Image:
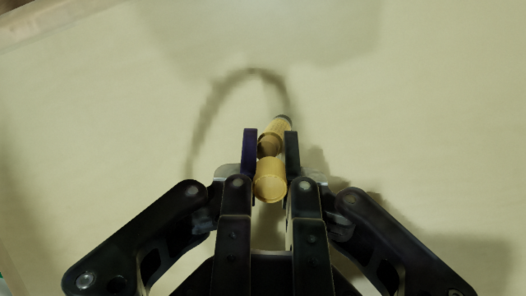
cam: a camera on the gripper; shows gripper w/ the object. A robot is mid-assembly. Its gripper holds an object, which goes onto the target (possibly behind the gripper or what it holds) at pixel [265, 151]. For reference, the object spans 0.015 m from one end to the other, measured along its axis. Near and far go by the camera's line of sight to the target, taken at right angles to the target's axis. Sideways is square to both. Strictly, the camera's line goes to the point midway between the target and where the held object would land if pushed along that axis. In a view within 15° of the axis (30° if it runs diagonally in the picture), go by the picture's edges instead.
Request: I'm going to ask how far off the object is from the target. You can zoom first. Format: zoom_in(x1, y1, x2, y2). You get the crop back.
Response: zoom_in(220, 110, 320, 210)
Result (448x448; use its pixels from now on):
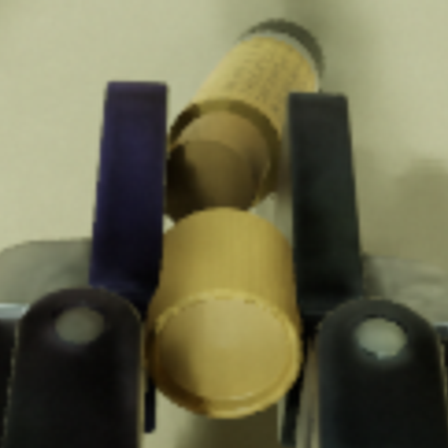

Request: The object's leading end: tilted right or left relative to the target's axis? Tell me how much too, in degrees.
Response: Left, 14°

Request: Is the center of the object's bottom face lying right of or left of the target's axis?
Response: Right

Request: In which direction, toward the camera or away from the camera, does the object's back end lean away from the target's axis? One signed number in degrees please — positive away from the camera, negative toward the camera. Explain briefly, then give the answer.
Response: Leading end at [223, 269]
10 mm back along its center line: [223, 325]
If it were straight, that would be at [206, 303]
The difference has a component of 12.7 px away from the camera
At about 9.29 px/mm, that's 12.7 / 9.29 = 1.4 mm
Its back end leans asin(1.4 / 10) = 8° that way, so its leading end points toward the camera
Answer: 8

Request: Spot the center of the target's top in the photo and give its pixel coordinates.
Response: [204, 187]

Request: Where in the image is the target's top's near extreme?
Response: [227, 145]

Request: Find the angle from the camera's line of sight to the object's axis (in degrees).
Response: 34°

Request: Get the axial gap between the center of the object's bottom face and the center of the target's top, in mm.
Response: 16.3 mm

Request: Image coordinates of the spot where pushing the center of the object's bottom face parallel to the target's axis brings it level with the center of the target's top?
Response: [246, 220]

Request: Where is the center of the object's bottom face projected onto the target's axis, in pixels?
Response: [176, 233]
